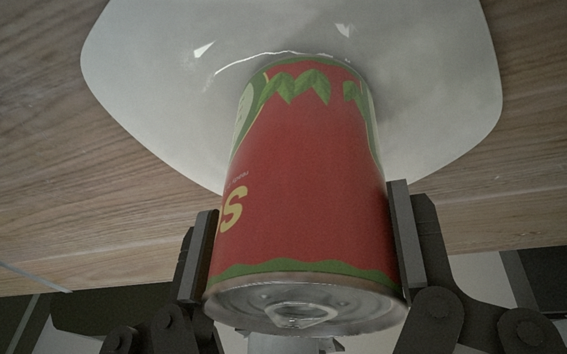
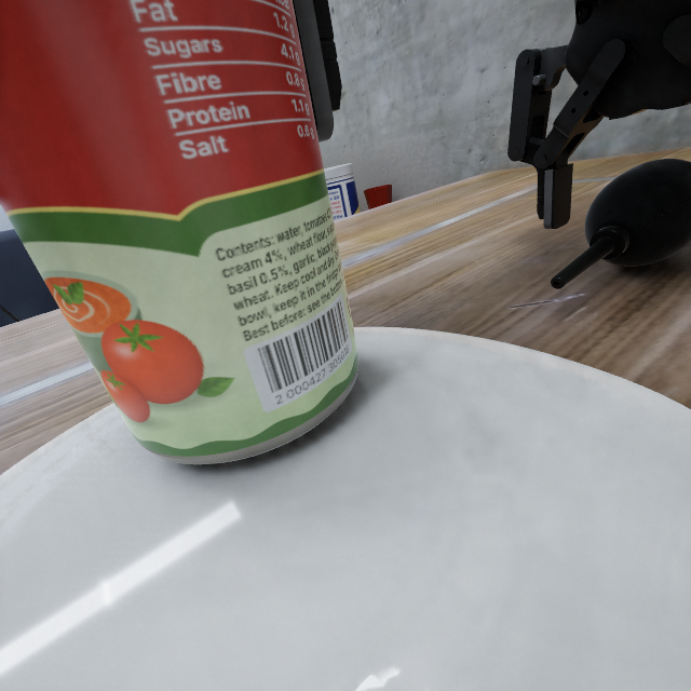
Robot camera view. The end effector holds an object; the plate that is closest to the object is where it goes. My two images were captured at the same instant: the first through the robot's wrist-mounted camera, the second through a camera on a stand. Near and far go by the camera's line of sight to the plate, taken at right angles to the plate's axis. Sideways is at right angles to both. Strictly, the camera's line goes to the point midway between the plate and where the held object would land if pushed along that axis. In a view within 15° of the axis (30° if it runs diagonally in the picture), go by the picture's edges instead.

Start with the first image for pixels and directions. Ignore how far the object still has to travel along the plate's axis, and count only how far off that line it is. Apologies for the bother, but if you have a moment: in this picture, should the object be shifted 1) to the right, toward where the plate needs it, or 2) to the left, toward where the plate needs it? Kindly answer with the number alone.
2

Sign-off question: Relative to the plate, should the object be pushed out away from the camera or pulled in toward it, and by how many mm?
Out away from the camera, 24.1 mm
